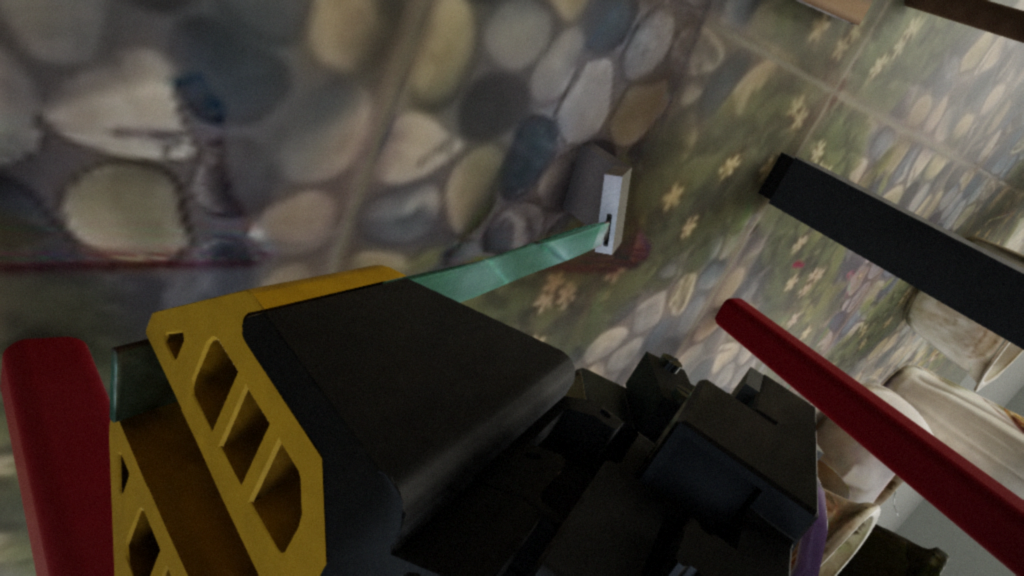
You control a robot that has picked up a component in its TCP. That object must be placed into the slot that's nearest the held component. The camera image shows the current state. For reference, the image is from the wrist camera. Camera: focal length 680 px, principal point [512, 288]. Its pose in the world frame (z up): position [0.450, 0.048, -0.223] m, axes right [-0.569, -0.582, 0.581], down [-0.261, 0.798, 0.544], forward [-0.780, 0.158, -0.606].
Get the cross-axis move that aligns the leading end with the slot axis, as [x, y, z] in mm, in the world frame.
[0.4, -2.1, 0.6]

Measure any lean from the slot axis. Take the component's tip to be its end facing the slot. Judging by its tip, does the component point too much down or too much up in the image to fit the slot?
down

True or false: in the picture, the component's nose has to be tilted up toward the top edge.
True

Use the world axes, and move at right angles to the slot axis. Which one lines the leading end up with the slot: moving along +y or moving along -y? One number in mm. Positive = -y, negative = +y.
2.1

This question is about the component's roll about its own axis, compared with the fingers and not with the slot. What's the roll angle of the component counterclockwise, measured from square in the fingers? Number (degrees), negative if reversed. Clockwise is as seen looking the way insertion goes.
10

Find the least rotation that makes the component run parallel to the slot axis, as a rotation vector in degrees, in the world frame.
[0, -8, 5]

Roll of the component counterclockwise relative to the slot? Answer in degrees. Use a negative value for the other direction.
-12

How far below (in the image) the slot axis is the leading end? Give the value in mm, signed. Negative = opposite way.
1.7

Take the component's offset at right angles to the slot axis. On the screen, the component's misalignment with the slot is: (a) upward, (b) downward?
(b) downward

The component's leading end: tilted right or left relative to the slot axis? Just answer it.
Right

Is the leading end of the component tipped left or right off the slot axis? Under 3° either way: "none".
Right

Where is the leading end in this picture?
[604, 233]

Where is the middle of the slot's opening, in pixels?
[607, 230]

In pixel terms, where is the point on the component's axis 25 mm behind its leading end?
[591, 237]

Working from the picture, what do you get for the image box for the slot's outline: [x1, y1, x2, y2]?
[603, 215, 611, 244]

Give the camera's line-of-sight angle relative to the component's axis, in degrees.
17

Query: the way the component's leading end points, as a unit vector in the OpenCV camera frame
[0.40, -0.16, 0.90]

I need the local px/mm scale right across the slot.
1.8

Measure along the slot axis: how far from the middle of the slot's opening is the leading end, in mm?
1.3 mm

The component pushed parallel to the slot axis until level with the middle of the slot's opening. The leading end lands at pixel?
[604, 233]
